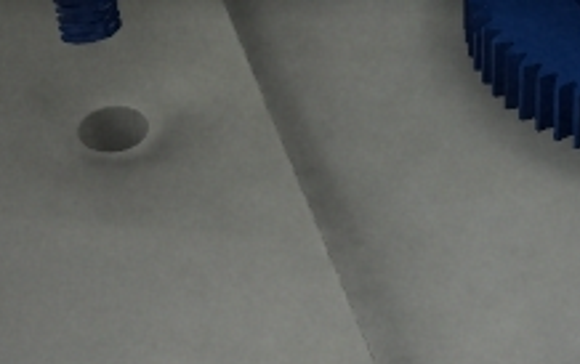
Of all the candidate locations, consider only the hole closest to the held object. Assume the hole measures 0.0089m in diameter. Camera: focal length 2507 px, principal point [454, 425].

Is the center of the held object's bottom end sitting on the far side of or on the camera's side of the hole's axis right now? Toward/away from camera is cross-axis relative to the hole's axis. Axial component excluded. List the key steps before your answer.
Leading end at [91, 32], hole at [113, 127]
Gap along the axis ≈ 20.2 mm
Pushed straight in, it lands at [110, 155]
Its miss has a component of 26.6 px towards the camera
Scale that way ≈ 5.02 px/mm
Offset = 26.6 / 5.02 = 5.3 mm
Answer: camera's side
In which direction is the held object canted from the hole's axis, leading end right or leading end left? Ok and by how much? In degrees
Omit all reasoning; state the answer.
right, 3°
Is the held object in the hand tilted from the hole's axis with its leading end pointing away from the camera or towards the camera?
towards
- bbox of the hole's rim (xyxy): [78, 105, 147, 150]
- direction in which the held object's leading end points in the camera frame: [0.12, 0.85, 0.51]
